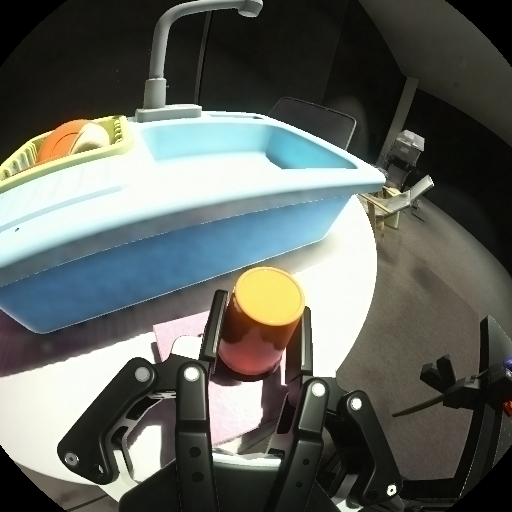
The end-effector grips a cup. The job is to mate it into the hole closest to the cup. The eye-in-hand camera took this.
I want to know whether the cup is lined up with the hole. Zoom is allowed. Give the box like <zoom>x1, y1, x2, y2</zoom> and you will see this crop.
<zoom>170, 250, 340, 420</zoom>
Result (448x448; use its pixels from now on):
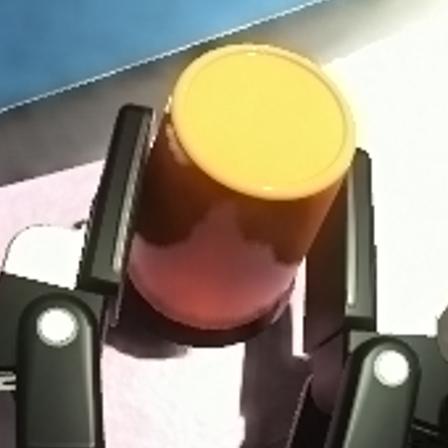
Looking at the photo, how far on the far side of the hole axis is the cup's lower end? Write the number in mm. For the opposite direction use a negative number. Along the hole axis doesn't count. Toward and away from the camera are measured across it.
2.4
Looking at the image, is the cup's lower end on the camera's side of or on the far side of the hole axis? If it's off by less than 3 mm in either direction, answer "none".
none
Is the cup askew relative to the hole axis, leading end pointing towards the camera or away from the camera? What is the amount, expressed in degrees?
1° towards
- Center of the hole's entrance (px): (203, 257)
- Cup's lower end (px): (210, 247)
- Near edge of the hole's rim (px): (169, 341)
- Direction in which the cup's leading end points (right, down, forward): [-0.19, 0.72, 0.67]
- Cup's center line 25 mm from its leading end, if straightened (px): (229, 198)
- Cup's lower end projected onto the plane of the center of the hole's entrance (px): (209, 249)
